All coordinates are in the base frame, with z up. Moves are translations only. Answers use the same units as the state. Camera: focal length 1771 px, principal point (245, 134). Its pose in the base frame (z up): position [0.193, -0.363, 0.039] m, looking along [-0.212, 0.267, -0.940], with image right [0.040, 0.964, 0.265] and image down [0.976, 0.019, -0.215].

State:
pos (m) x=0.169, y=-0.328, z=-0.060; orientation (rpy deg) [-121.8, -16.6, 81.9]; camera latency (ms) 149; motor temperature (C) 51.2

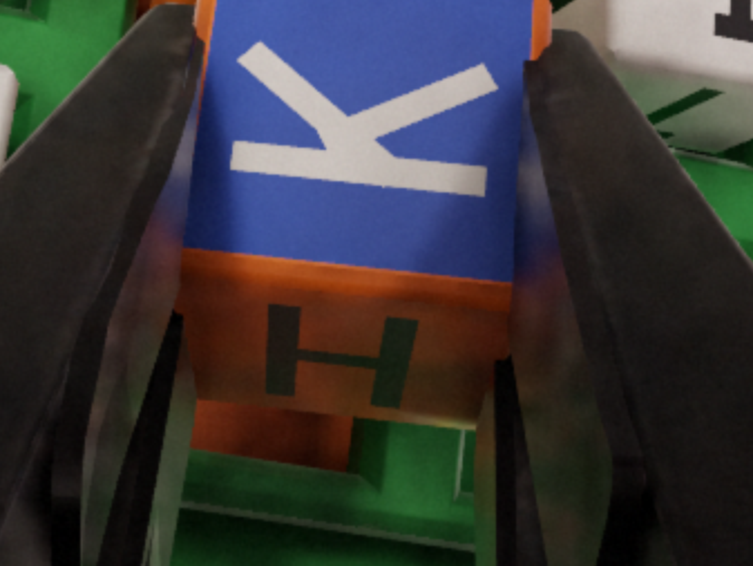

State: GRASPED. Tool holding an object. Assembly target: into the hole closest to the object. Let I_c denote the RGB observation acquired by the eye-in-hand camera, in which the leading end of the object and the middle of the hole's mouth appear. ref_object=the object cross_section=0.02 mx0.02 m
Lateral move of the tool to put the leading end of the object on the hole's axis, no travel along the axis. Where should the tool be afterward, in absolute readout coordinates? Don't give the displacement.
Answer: x=0.169, y=-0.330, z=-0.060
